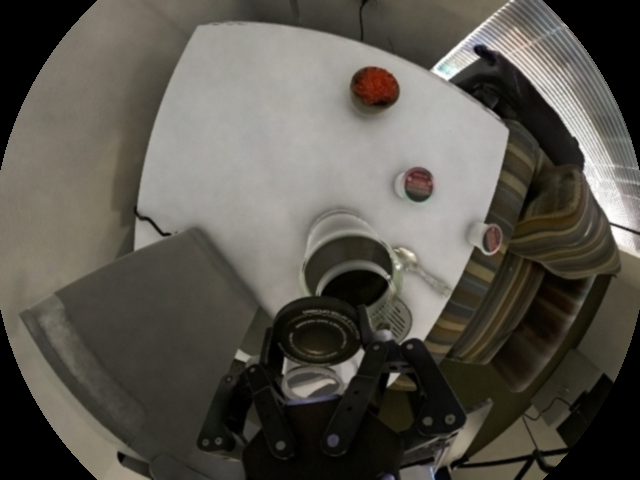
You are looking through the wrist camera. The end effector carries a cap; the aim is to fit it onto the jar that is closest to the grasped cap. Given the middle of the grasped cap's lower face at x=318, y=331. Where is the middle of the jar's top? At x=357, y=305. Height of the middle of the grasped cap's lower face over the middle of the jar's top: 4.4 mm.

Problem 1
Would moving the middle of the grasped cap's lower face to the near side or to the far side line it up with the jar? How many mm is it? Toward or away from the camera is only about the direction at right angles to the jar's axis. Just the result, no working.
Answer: 18 mm to the near side

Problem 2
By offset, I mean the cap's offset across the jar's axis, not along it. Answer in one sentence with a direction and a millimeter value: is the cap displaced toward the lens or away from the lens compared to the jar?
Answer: It is displaced 18 mm away from the lens.

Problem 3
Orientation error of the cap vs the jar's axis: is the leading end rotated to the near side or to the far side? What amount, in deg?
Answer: 6° to the near side

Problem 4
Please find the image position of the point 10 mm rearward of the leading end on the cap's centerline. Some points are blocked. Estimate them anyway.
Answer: x=317, y=341

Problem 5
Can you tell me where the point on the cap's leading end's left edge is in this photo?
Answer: x=274, y=333

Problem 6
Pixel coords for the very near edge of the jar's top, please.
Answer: x=355, y=266

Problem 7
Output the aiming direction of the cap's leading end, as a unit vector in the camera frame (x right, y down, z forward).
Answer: [0.01, -0.36, 0.93]

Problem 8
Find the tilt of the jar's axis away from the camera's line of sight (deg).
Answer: 32

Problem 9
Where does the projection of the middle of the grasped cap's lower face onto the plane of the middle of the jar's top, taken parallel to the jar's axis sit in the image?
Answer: x=318, y=328
